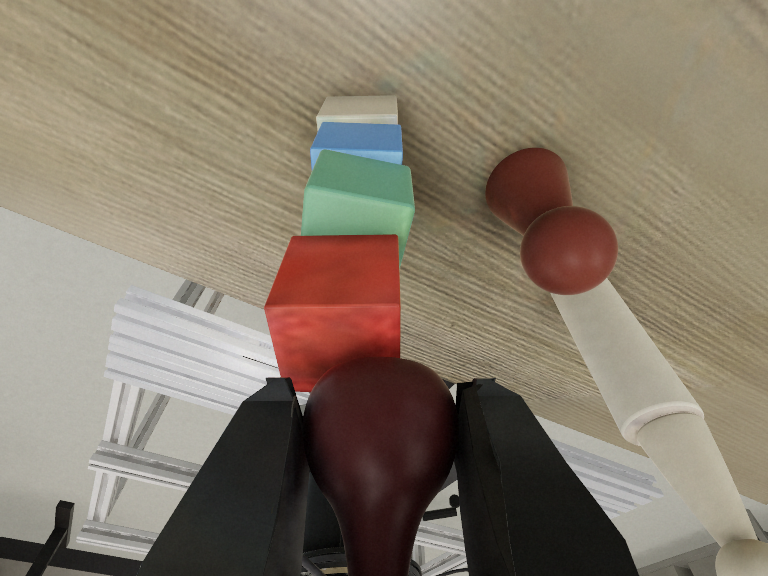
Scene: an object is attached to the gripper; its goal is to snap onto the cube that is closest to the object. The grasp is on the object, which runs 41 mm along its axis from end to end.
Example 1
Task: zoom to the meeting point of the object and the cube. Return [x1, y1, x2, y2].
[140, 116, 600, 576]
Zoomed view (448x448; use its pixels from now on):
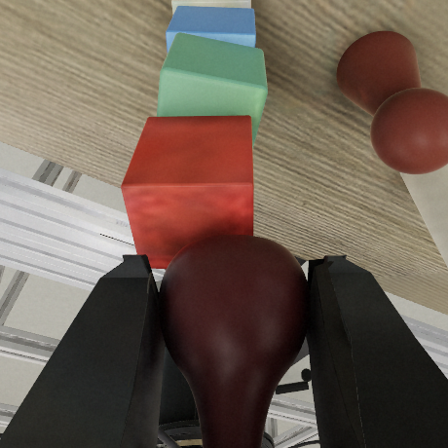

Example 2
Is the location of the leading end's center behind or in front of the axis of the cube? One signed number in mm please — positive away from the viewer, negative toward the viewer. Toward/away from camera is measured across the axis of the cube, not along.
4.5

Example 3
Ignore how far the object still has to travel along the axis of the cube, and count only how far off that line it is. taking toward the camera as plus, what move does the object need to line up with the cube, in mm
+4.5 mm

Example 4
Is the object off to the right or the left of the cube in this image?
The right

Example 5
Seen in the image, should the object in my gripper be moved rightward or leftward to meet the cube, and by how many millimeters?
Leftward, 10.5 mm

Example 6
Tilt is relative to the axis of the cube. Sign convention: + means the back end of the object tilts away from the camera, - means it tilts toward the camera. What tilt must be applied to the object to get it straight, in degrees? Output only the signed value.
-12

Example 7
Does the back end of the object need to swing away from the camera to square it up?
No

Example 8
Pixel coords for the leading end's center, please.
(235, 263)

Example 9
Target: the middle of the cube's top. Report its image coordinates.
(192, 233)

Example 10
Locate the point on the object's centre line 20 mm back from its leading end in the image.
(233, 355)

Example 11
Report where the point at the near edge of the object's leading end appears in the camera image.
(241, 232)

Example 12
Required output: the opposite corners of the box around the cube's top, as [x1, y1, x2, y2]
[117, 184, 258, 272]

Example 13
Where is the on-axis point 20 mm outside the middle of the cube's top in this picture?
(181, 310)

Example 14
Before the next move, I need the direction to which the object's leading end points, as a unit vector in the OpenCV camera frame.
[0.01, -0.77, 0.64]

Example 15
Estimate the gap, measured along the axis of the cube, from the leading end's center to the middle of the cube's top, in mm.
4.6

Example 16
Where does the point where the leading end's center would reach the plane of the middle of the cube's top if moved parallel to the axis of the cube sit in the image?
(235, 248)

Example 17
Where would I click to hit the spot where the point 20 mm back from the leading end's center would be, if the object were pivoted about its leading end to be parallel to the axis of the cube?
(233, 348)
